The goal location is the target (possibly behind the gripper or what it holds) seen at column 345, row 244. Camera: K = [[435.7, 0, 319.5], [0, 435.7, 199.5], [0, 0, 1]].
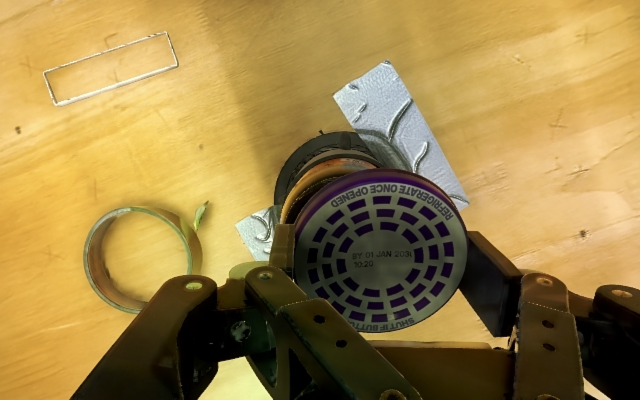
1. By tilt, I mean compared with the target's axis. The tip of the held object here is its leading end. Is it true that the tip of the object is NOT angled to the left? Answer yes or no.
no

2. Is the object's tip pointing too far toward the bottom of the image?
No

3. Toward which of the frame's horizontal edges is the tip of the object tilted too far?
Toward the top edge

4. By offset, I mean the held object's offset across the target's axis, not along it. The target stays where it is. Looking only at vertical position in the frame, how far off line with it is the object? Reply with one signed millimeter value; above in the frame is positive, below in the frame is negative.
+6.7 mm

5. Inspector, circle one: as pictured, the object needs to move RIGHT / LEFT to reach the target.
Left
